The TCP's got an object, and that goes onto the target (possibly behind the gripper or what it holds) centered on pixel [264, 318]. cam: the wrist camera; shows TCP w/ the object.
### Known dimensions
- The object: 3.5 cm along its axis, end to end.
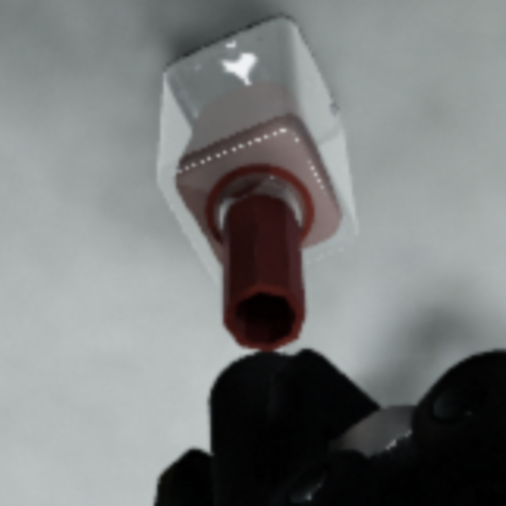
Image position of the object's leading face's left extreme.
(208, 406)
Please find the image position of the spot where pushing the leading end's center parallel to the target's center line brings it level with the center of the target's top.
(264, 333)
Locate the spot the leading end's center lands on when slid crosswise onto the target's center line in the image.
(267, 387)
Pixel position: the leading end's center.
(267, 402)
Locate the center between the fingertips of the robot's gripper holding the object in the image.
(286, 453)
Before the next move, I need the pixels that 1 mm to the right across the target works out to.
6.6
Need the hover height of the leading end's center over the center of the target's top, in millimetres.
17.6
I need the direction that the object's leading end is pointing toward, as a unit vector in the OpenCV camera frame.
[-0.14, -0.52, 0.84]
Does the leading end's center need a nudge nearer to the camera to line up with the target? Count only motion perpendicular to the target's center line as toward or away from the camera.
Yes
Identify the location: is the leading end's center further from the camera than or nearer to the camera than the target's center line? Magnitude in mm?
2.7 mm further
